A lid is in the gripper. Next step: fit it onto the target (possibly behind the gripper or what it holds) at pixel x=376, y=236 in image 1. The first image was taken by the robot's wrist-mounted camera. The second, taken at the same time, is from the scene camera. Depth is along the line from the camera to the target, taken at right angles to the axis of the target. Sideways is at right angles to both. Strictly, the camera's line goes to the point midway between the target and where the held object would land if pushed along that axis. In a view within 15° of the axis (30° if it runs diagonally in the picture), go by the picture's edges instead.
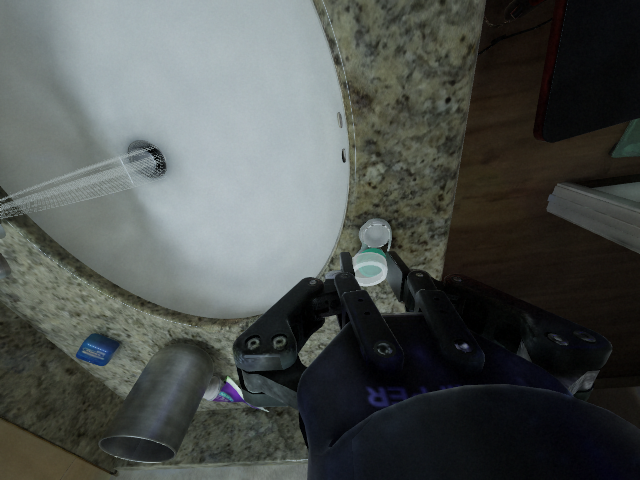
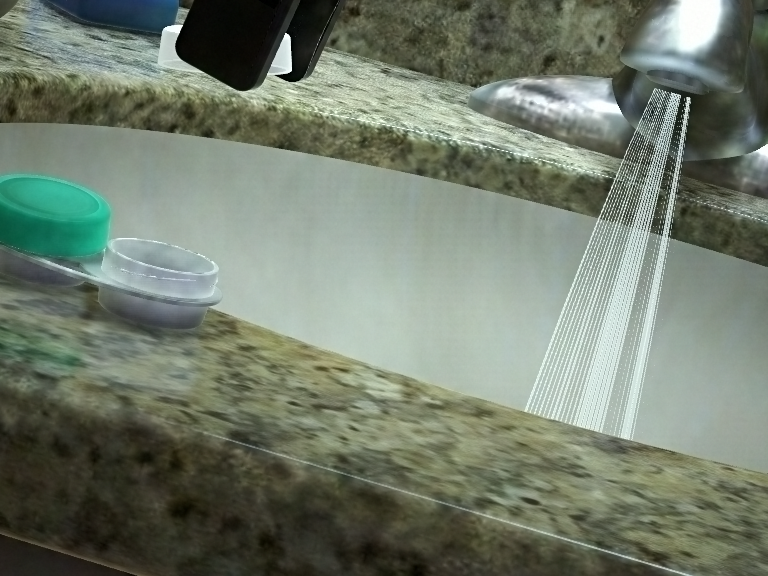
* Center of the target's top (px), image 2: [163, 255]
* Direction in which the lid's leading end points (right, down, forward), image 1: [0.00, -0.66, 0.75]

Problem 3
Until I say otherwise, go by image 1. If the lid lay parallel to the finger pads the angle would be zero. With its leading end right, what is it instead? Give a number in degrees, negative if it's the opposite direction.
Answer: 0
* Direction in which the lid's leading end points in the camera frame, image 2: [-0.06, 0.98, 0.17]
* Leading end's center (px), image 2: [224, 67]
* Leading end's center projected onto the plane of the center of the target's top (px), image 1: [358, 238]
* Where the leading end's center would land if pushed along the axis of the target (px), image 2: [183, 244]
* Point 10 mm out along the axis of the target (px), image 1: [378, 241]
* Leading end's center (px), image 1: [366, 266]
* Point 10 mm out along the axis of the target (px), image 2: [172, 215]
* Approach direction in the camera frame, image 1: [0.00, -0.51, 0.86]

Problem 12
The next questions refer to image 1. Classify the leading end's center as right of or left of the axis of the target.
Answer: Left

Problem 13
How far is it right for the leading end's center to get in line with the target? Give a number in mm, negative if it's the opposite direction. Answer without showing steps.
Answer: 16.4

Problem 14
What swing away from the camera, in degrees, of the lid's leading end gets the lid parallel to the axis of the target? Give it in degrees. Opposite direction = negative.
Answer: 10

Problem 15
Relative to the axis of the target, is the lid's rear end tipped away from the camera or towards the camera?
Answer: Away
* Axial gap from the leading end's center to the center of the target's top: 43.9 mm
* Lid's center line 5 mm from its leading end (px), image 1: [367, 271]

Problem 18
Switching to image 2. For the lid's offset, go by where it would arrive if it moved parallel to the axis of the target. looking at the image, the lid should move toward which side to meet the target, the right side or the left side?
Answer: the left side
